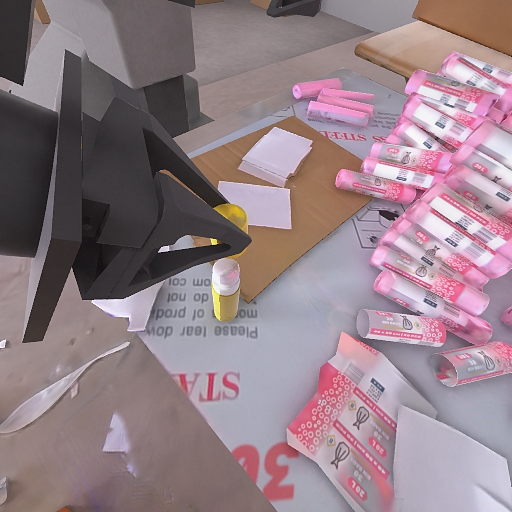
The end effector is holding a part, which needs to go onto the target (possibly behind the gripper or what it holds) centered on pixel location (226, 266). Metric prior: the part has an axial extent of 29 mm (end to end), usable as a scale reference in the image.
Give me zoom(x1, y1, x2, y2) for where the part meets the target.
zoom(190, 200, 290, 300)
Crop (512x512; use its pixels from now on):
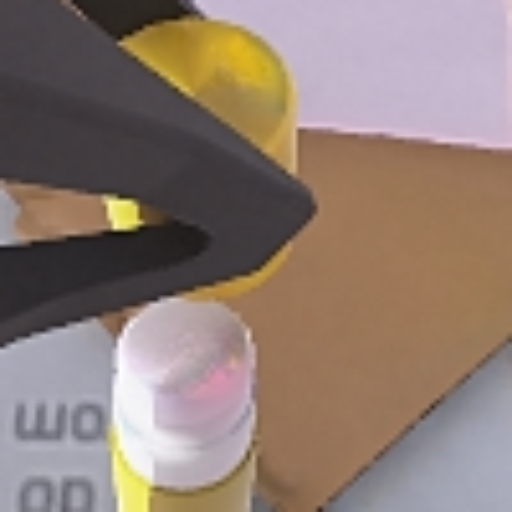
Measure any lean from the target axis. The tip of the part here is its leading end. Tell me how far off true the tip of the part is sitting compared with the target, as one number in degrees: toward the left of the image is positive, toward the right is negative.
-4°
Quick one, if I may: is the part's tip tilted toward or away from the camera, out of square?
Away
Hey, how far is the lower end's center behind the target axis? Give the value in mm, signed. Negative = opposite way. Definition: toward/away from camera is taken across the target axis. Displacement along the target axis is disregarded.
10.7
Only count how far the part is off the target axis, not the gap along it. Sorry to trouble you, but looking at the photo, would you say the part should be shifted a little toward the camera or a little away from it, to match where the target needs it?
toward
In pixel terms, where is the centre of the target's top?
x=186, y=339
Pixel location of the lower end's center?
x=205, y=221
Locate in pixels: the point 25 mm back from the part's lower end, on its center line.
x=193, y=113
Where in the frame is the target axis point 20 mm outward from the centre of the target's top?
x=187, y=265
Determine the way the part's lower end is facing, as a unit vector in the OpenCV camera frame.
[-0.03, 0.50, 0.87]
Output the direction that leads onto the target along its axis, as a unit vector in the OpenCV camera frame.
[-0.11, 0.54, 0.84]
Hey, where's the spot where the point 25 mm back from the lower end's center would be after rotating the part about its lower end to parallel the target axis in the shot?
x=209, y=105
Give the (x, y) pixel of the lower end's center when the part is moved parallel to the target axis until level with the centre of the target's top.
x=203, y=279
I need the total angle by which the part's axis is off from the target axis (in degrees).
5°
